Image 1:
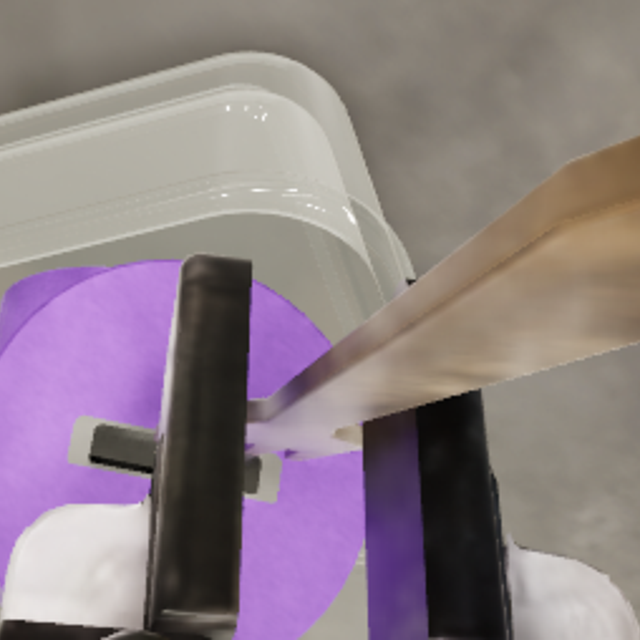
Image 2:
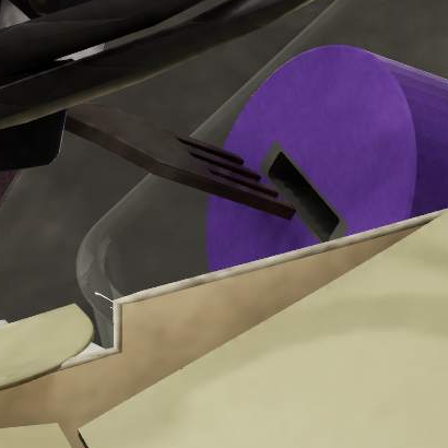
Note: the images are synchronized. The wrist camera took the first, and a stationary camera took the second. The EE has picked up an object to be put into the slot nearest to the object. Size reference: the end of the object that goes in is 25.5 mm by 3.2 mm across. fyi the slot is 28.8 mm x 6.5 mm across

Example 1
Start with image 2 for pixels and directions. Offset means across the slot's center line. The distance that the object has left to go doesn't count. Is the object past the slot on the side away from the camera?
Yes
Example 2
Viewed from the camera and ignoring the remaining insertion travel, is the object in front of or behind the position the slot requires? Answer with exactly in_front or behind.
behind
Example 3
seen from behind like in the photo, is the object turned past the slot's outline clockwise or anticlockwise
anticlockwise
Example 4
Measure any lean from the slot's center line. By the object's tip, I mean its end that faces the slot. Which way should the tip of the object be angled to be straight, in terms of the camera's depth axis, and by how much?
Toward the camera, 5.8°
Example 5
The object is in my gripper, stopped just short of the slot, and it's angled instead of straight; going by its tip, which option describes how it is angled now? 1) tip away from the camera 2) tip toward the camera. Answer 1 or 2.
1
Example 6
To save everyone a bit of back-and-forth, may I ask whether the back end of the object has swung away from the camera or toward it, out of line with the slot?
Toward
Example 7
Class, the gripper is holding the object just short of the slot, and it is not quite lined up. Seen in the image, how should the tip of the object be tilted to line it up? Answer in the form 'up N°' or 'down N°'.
up 2.6°
